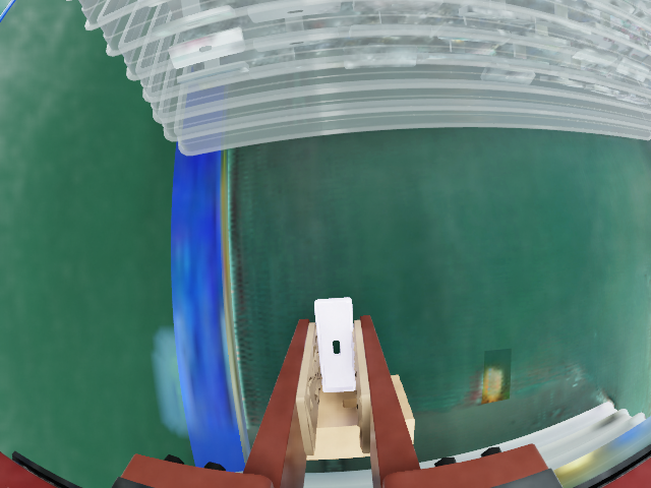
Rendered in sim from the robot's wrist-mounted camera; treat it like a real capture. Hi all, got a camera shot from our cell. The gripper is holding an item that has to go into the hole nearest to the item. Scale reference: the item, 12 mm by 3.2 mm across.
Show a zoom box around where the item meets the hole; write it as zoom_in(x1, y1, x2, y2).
zoom_in(240, 270, 420, 450)
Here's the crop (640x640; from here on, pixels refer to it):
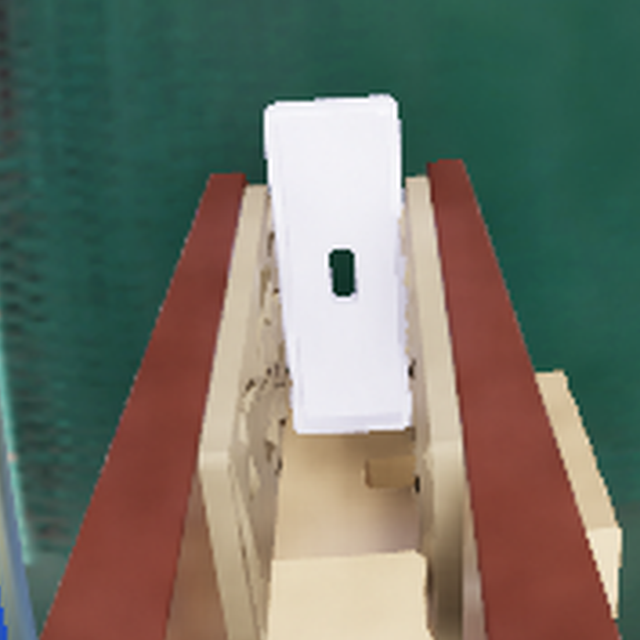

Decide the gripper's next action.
Tilt the item's tail end 3 deg farther from the camera, pivoting on its leading end. Move the item 8 mm right. Then guide it straight in.

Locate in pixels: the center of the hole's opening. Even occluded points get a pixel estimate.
x=431, y=468

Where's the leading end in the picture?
x=354, y=424

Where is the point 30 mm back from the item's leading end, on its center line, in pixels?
x=334, y=164

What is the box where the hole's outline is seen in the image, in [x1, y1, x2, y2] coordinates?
[363, 447, 502, 489]

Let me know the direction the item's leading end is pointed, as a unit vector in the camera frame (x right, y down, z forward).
[0.08, 0.98, 0.19]

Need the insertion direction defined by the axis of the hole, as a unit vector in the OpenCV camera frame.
[0.09, 0.99, 0.14]

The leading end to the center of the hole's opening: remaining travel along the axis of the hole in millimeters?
7 mm

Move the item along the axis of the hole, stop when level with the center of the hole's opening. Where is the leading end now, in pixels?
x=358, y=476
